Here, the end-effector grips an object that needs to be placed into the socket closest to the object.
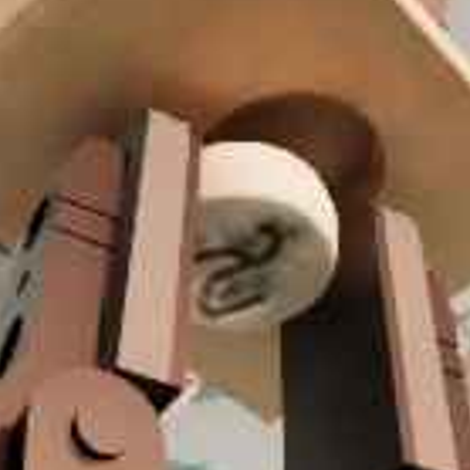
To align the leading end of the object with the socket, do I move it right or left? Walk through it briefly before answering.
Leading end at (237, 211), socket at (286, 178)
Gap along the axis ≈ 5.6 mm
Pushed straight in, it lands at (230, 184)
Its miss has a component of 55.5 px left
Scale that way ≈ 7.62 px/mm
Offset = 55.5 / 7.62 = 7.3 mm
So: Right
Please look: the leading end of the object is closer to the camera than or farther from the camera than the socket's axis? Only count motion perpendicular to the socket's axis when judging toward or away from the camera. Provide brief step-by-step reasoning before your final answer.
Leading end at (237, 211), socket at (286, 178)
Gap along the axis ≈ 5.6 mm
Pushed straight in, it lands at (230, 184)
Its miss has a component of 9.3 px closer to the camera
Scale that way ≈ 5.95 px/mm
Offset = 9.3 / 5.95 = 1.6 mm
So: Closer
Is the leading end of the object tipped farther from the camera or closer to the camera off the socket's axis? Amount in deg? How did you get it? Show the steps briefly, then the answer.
If it were straight, the object would be seen about 40° from end-on
It's seen about 41° from end-on
Its rear end leans 41 - 40 = 1° farther from the camera, so its leading end points closer to the camera
So: Closer, 1 degree
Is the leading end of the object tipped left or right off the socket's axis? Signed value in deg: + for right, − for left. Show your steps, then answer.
Leading end at (237, 211)
10 mm back along its center line: (239, 266)
If it were straight, that would be at (249, 264)
The difference has a component of 10.3 px left
At about 8.43 px/mm, that's 10.3 / 8.43 = 1.2 mm
Its rear end leans asin(1.2 / 10) = 7° that way, so its leading end points right
So: 7
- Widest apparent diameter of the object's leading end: 185 px
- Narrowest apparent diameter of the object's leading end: 140 px
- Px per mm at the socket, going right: 7.6
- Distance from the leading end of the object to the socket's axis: 7.4 mm
